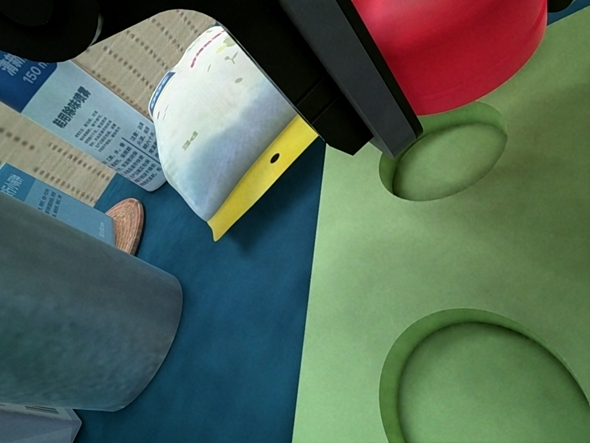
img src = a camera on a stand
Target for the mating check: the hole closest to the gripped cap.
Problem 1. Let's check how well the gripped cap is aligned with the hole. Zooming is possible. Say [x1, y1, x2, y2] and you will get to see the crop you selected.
[290, 0, 590, 300]
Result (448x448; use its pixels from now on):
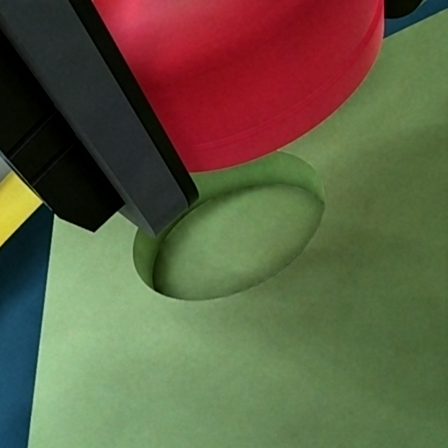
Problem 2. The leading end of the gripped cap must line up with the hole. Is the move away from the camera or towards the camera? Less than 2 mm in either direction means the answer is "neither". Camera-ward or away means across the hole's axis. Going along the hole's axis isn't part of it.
away
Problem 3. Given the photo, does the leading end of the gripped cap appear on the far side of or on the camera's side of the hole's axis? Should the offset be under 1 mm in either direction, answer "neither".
camera's side
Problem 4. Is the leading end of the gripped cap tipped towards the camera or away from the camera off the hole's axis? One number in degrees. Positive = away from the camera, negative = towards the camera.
6
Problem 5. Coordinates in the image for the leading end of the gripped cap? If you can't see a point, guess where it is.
(233, 75)
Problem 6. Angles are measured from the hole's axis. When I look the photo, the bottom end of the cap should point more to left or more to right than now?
right
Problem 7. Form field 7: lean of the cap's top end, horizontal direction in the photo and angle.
Right, 4°
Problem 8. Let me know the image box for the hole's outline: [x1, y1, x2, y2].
[132, 150, 324, 300]
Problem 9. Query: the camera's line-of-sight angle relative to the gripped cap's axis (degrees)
52°
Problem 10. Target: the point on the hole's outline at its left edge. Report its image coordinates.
(133, 263)
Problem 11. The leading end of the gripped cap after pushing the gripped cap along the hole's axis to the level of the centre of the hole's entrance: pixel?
(285, 207)
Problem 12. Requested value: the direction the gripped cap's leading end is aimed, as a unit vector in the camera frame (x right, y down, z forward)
[0.56, 0.42, 0.72]
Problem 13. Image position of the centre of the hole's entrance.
(217, 222)
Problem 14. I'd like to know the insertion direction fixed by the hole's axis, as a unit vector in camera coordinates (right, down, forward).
[0.61, 0.48, 0.62]
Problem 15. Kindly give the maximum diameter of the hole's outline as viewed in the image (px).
206 px
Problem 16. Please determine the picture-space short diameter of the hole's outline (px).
131 px
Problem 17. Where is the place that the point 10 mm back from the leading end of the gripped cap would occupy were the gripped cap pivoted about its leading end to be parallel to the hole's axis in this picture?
(204, 4)
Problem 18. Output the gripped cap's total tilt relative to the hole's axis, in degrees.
7°
